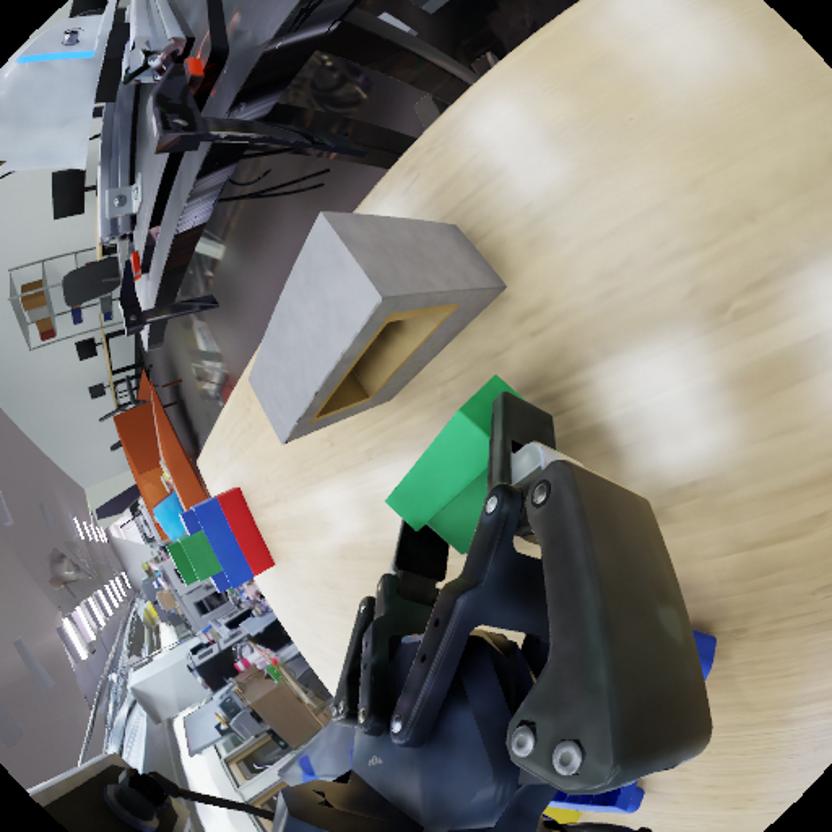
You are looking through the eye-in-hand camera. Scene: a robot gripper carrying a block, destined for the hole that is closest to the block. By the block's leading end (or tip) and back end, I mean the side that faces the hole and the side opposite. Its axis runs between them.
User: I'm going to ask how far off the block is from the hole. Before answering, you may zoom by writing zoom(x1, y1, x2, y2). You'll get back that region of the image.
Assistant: zoom(270, 240, 560, 530)
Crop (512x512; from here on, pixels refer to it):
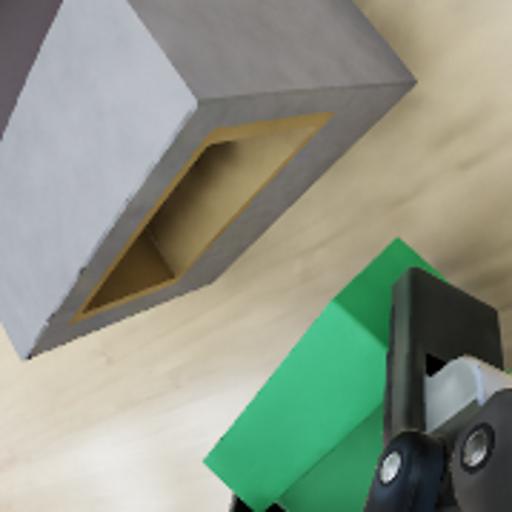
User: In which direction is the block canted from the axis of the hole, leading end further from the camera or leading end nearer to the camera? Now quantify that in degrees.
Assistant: Further, 1 degree
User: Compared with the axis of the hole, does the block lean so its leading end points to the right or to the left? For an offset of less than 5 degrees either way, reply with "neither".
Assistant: Left
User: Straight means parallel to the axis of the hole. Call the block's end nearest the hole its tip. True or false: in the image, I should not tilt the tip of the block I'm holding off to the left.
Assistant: True
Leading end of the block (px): (292, 357)
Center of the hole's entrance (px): (188, 225)
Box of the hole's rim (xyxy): [80, 125, 318, 314]
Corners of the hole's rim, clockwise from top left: (208, 144), (318, 125), (177, 277), (80, 314)
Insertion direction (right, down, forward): [-0.54, -0.83, 0.13]
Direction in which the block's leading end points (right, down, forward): [-0.73, -0.66, 0.14]
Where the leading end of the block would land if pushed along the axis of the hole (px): (203, 219)
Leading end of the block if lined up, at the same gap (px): (278, 366)
